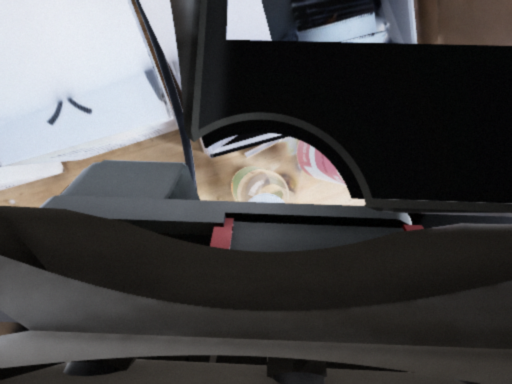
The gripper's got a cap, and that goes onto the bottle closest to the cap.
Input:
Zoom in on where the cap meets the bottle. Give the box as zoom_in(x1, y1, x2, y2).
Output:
zoom_in(210, 160, 330, 280)
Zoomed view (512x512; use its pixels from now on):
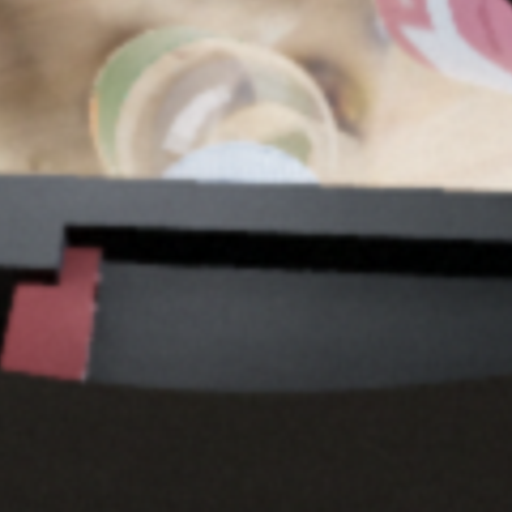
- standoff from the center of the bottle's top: 9 mm
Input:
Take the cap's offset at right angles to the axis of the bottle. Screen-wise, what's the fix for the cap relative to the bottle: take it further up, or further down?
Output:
Take it further up on the screen.
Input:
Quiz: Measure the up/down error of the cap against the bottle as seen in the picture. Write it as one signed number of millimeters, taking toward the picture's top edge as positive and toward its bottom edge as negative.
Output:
-4 mm
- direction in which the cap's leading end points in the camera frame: [0.02, -0.21, 0.98]
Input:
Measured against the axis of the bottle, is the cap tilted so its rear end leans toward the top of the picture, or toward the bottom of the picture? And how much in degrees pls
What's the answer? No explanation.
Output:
1.6° down
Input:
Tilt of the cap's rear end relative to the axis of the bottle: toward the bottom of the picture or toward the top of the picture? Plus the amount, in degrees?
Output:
1.6° down
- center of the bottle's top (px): [301, 194]
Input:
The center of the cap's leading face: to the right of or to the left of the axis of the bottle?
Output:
left
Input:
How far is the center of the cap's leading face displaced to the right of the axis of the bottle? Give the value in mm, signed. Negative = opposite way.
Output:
-14
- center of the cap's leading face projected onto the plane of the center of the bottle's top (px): [222, 224]
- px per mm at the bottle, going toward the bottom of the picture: 5.7
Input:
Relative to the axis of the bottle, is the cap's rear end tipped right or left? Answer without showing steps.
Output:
left
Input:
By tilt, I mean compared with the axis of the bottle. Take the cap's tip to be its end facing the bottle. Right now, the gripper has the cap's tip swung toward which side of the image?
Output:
Right
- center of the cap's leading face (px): [238, 239]
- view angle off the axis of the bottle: 24.7°
